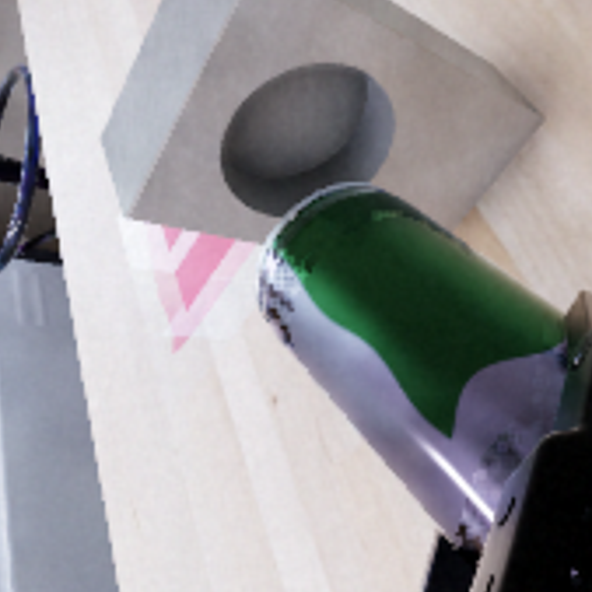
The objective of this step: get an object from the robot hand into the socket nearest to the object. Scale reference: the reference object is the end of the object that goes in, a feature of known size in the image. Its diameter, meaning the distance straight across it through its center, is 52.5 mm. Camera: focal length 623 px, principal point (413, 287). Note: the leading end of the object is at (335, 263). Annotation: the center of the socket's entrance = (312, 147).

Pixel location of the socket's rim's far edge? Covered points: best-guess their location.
(342, 203)
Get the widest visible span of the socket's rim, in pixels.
184 px
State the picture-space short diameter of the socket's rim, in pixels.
142 px
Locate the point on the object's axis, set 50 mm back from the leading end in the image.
(446, 364)
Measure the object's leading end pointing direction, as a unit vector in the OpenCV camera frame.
[-0.61, -0.50, 0.61]
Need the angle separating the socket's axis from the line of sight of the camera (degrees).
42°
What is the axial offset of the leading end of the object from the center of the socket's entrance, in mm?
36.5 mm
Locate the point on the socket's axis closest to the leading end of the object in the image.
(360, 225)
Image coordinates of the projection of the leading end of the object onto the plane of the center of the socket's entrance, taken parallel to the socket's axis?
(291, 184)
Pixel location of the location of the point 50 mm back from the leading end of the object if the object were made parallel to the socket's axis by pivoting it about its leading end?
(413, 404)
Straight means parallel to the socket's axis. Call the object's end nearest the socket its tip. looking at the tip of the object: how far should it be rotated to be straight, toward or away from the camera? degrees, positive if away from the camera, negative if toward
-8°
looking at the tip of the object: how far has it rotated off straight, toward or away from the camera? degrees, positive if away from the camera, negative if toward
+8°
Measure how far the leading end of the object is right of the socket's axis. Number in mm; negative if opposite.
-11.3
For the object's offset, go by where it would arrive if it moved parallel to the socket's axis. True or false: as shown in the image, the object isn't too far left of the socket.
False
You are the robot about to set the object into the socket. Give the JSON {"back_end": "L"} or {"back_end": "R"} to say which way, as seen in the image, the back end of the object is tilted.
{"back_end": "R"}
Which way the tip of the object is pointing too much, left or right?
It points too much to the left.
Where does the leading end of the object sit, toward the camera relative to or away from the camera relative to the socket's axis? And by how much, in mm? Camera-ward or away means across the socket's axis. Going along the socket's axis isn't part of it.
Away, 9.0 mm
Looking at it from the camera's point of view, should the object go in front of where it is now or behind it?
front
